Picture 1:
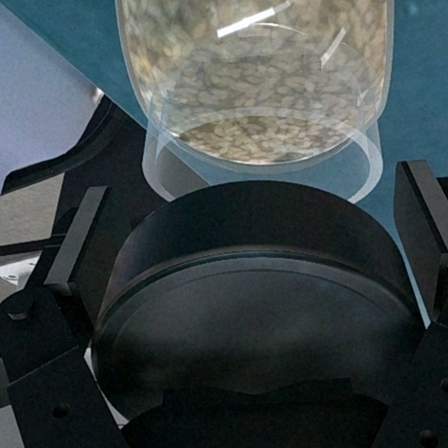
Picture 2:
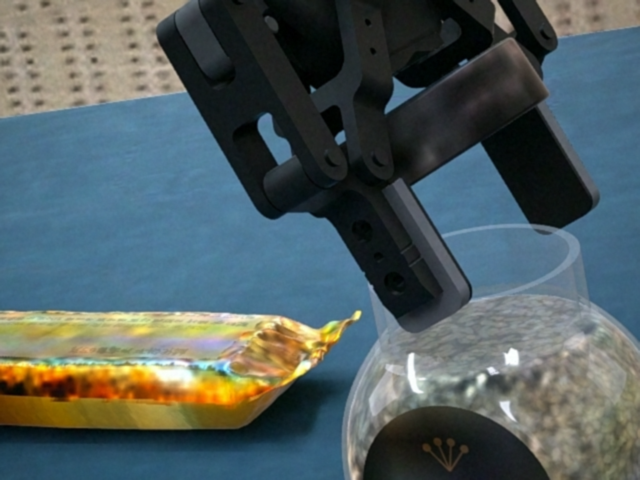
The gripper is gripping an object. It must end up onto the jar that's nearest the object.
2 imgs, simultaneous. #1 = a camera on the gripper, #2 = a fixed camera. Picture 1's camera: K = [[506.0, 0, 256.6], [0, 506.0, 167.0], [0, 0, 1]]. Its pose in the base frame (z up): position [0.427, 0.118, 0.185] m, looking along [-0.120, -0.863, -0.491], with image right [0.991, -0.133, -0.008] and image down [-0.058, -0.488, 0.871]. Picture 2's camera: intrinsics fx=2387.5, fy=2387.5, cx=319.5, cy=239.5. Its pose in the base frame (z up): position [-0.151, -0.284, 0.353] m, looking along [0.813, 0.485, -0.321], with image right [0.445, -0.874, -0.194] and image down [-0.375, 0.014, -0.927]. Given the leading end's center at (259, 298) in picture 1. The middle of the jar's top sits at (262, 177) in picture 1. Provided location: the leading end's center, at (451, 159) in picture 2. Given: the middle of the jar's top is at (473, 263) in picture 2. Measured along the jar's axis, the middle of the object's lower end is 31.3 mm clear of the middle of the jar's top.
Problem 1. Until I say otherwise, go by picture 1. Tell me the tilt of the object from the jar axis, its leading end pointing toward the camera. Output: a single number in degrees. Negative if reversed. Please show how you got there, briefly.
If it were straight, the object would be seen about 75° from end-on
It's seen about 48° from end-on
Its back end leans 75 - 48 = 27° toward the camera, so its leading end points away from the camera
Final answer: -27

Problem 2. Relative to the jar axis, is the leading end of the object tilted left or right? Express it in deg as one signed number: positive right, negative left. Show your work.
Leading end at (259, 298)
10 mm back along its center line: (259, 334)
If it were straight, that would be at (259, 344)
The difference has a component of 0.5 px right
At about 4.71 px/mm, that's 0.5 / 4.71 = 0.1 mm
Its back end leans asin(0.1 / 10) = 1° that way, so its leading end points left
Final answer: -1

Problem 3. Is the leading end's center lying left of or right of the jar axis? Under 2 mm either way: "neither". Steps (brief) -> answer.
Leading end at (259, 298), jar at (262, 177)
Gap along the axis ≈ 31.3 mm
Pushed straight on, it lands at (260, 176)
Its miss has a component of 2.0 px left
Scale that way ≈ 3.9 px/mm
Offset = 2.0 / 3.9 = 0.5 mm
Final answer: neither
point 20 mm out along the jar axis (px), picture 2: (461, 197)
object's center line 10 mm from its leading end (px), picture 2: (431, 129)
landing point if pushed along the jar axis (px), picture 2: (470, 264)
